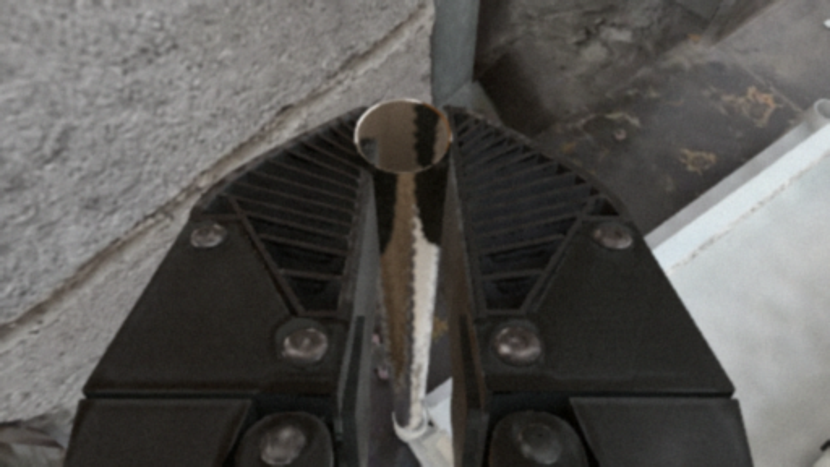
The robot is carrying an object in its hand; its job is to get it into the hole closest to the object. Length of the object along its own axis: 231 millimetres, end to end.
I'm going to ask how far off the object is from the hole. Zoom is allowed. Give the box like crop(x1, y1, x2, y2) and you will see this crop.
crop(330, 297, 500, 467)
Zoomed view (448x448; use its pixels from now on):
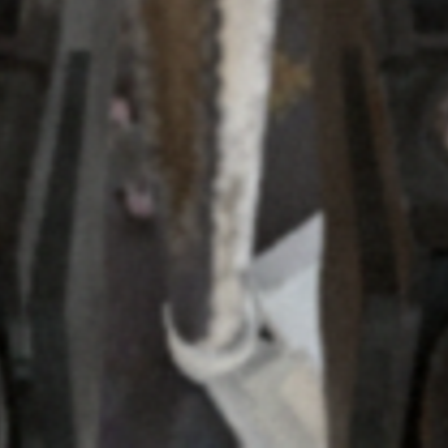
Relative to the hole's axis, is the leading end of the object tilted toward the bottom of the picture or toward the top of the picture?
down
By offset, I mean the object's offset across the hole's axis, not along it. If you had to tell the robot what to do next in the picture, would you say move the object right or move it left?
I'd say move it right.
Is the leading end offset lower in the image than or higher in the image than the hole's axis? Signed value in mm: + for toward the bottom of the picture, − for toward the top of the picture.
0.4
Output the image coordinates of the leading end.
(206, 310)
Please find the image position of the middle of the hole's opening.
(214, 310)
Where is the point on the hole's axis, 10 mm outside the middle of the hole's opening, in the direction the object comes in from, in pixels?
(215, 303)
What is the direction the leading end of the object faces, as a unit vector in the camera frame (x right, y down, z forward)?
[-0.01, 0.49, 0.87]
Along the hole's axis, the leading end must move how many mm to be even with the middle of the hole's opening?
Hard to tell from nearly end-on: probably 0 to 10 mm. A side view would help.
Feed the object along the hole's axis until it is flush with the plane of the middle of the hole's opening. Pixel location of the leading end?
(206, 312)
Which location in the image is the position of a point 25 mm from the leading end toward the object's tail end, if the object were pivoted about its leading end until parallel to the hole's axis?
(207, 293)
